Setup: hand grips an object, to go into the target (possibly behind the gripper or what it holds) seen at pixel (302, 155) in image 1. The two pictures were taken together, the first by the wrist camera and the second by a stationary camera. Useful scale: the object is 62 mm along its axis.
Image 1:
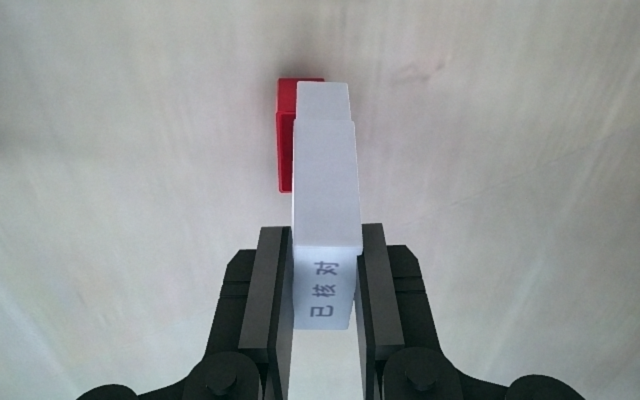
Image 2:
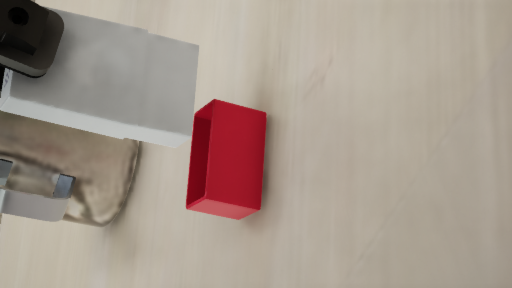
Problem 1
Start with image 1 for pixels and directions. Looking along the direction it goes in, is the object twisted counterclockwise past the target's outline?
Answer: No.

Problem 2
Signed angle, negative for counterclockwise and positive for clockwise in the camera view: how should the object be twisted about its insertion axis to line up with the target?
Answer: -2°

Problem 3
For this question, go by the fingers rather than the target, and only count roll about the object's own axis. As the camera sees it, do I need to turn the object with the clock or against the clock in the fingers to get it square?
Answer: against

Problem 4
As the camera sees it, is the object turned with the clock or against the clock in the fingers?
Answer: with

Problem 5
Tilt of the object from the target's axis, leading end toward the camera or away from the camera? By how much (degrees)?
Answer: Toward, 1°

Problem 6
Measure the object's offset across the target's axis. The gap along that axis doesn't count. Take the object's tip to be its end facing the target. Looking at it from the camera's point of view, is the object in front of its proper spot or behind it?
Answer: front

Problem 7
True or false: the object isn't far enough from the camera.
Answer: True

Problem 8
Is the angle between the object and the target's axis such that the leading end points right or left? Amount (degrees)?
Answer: Right, 1°

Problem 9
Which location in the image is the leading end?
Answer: (319, 129)

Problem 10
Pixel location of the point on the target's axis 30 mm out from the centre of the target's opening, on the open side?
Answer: (303, 216)

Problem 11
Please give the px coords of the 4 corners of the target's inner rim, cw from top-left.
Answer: (278, 113), (326, 113), (322, 191), (281, 191)

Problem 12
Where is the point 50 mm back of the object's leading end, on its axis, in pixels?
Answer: (322, 252)

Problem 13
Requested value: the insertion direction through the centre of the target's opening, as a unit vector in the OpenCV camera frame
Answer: [-0.04, -0.70, 0.72]

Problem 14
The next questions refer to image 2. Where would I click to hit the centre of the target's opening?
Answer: (199, 153)

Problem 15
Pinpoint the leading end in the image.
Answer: (187, 96)

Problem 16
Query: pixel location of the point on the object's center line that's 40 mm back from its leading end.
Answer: (76, 71)

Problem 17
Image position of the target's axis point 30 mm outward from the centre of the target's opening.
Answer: (119, 135)

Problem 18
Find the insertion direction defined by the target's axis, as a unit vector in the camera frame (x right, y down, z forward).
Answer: [0.88, 0.22, 0.42]

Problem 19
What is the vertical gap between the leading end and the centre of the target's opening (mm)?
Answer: 9 mm

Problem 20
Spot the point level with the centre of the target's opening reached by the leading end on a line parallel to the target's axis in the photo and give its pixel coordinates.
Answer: (210, 102)

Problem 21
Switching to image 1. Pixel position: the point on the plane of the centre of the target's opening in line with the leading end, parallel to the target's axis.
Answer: (318, 113)
